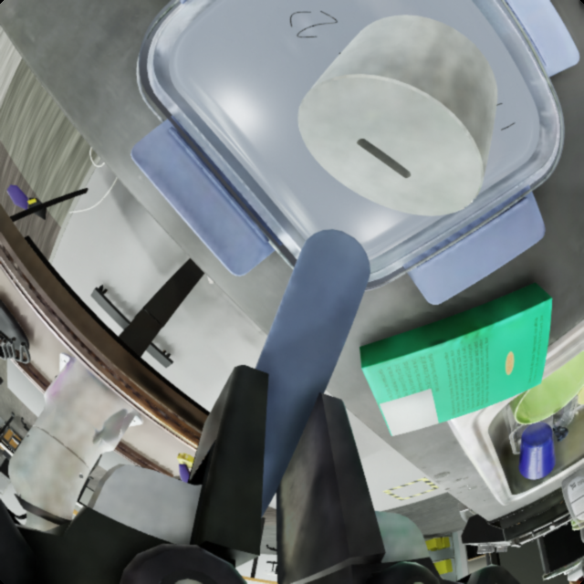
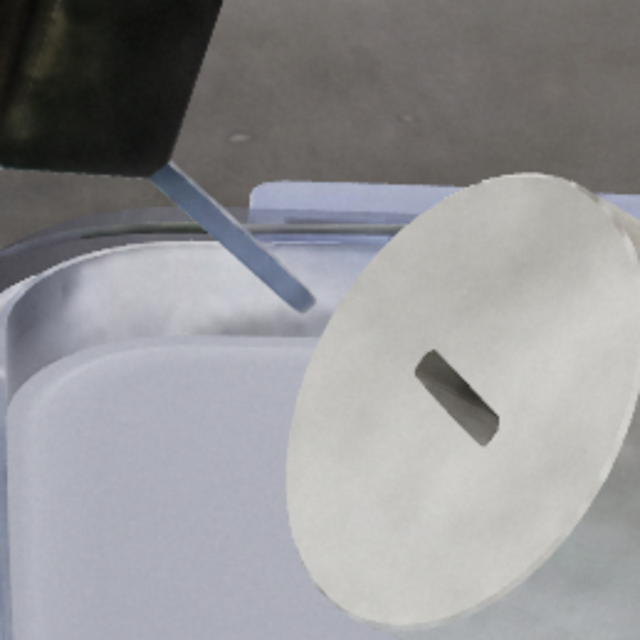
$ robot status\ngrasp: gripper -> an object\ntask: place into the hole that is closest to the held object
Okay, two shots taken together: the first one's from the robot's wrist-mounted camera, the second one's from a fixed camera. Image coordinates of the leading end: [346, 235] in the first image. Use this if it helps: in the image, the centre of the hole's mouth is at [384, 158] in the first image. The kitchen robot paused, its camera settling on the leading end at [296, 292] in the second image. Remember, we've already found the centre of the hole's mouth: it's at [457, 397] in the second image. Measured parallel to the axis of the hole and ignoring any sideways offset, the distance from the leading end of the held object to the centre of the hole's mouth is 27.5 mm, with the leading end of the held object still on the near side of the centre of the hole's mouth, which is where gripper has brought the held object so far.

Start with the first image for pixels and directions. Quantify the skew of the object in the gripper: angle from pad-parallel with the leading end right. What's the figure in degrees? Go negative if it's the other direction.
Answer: -1

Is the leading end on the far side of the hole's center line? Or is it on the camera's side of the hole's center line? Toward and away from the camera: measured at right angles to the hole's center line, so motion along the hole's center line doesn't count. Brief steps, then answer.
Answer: The first image: leading end at [346, 235], hole at [384, 158]
The second image: leading end at [296, 292], hole at [457, 397]
Let g be the gap along the axis, d the offset away from the first image's camera, and s the offset to the right in the first image
s ≈ 0.0 mm
In the first image it looks 20.6 mm out along the axis: 0.8 g + 0.6 d = 20.6
In the second image it looks -2.1 mm across the axis (down is positive): 1.0 d - 0.04 s = -2.1
Solving: g = 27.3 mm, d = -2.1 mm
Final answer: Camera's side

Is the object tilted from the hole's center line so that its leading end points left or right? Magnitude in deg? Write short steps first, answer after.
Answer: Leading end at [346, 235]
30 mm back along its center line: [301, 353]
If it were straight, that would be at [288, 346]
The difference has a component of 14.3 px right
At about 4.49 px/mm, that's 14.3 / 4.49 = 3.2 mm
Its rear end leans asin(3.2 / 30) = 6° that way, so its leading end points left
Final answer: 6° left

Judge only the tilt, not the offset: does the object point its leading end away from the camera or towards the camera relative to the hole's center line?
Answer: Away
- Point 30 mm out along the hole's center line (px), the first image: [340, 246]
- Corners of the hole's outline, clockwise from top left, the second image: [431, 345], [504, 421], [483, 450], [411, 373]
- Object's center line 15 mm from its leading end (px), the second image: [217, 227]
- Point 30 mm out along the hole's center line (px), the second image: [272, 301]
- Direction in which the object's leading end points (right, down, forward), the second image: [0.53, 0.45, 0.72]
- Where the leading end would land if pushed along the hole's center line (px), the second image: [465, 380]
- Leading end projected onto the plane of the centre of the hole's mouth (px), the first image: [386, 154]

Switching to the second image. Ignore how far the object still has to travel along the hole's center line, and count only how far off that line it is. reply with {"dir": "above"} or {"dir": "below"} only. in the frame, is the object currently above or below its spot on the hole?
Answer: {"dir": "above"}

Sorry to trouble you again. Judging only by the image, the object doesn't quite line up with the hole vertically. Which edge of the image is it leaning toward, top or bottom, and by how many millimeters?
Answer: Top, 2.1 mm

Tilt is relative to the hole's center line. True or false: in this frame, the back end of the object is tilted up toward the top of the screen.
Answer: True

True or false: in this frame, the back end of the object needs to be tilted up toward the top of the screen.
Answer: False
